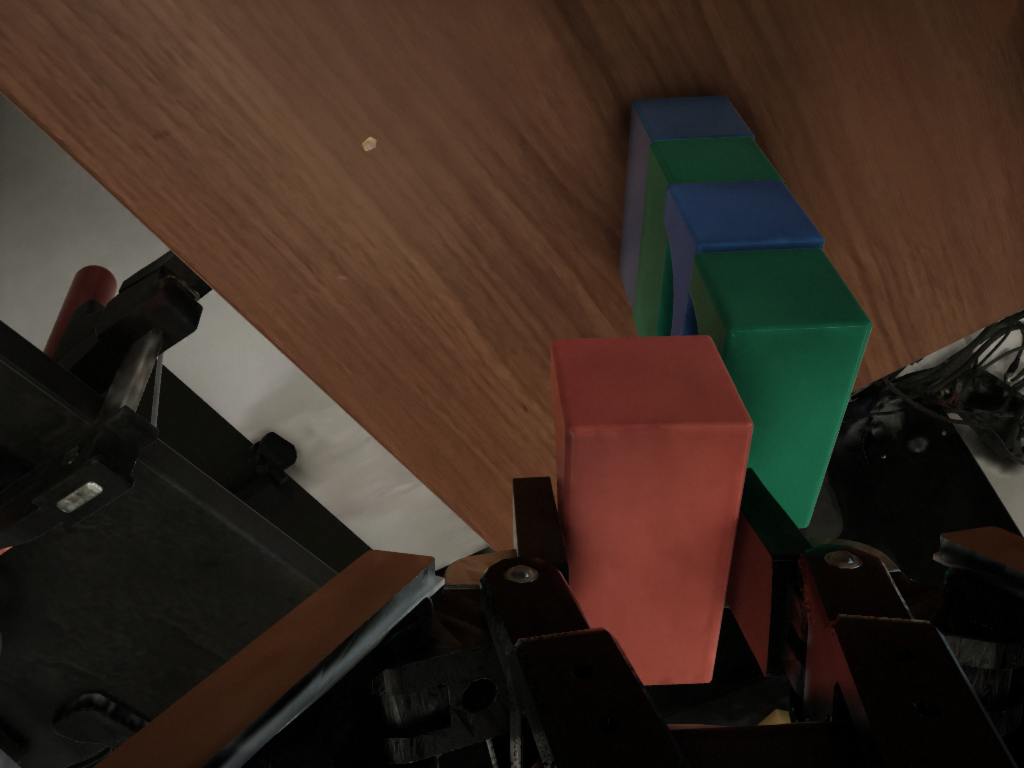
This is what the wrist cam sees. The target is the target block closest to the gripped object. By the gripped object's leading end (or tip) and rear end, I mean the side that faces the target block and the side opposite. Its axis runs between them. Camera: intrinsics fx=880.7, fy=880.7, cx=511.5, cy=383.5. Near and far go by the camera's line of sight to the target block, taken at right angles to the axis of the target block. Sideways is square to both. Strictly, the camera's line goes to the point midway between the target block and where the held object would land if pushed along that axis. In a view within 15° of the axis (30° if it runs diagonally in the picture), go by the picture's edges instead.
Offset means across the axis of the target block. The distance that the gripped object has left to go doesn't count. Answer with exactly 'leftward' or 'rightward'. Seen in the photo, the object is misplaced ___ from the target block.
leftward
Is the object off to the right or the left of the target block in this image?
The left
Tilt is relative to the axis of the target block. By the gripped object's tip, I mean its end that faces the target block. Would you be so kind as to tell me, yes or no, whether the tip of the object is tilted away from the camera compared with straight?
Yes
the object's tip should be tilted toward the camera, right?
yes
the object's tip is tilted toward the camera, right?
no
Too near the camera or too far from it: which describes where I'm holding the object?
Too near the camera.
